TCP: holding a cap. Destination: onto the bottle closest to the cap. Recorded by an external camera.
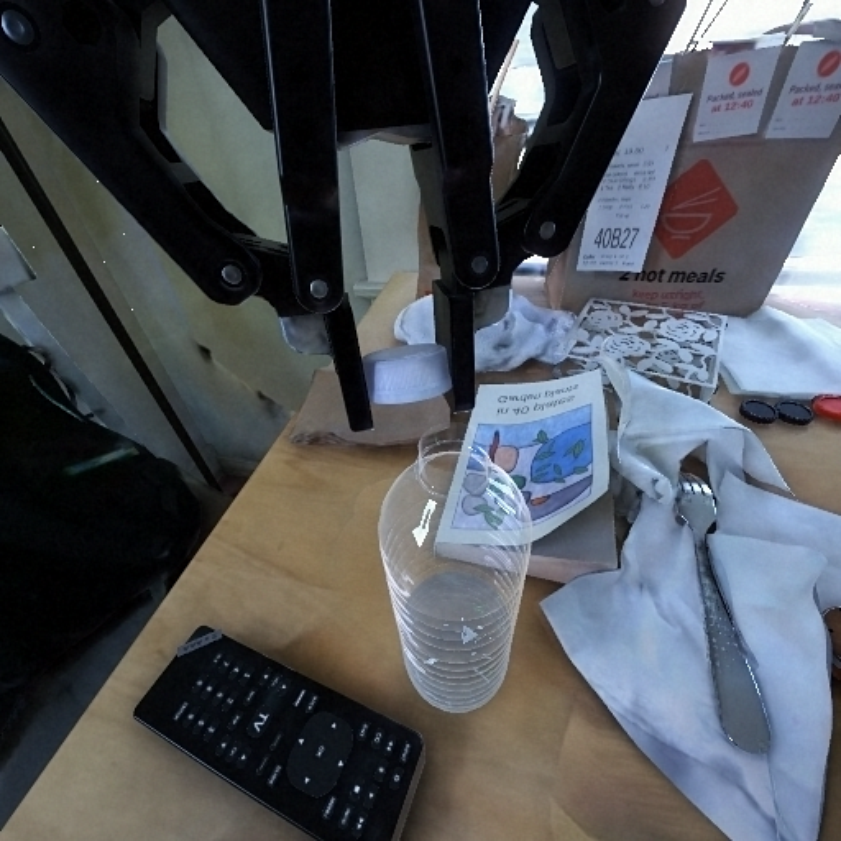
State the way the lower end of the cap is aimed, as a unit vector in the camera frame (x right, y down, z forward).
[0.13, 0.93, 0.33]

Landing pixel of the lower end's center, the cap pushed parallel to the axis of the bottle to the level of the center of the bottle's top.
(415, 457)

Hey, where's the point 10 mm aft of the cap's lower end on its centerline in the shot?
(403, 358)

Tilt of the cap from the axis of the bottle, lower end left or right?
right

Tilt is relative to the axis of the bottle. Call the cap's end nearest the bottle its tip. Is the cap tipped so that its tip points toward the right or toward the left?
Its tip points toward the right.

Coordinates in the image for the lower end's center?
(408, 390)

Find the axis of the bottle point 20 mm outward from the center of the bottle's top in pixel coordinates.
(452, 422)

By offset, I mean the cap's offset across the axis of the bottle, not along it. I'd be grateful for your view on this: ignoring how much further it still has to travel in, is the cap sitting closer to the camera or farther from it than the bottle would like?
farther

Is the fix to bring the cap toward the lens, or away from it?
Toward the lens, 5 mm.

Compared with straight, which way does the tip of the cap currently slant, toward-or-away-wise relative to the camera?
Toward the camera

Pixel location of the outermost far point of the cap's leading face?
(411, 379)

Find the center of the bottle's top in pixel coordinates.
(453, 465)

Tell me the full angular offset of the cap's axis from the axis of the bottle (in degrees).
22.2°
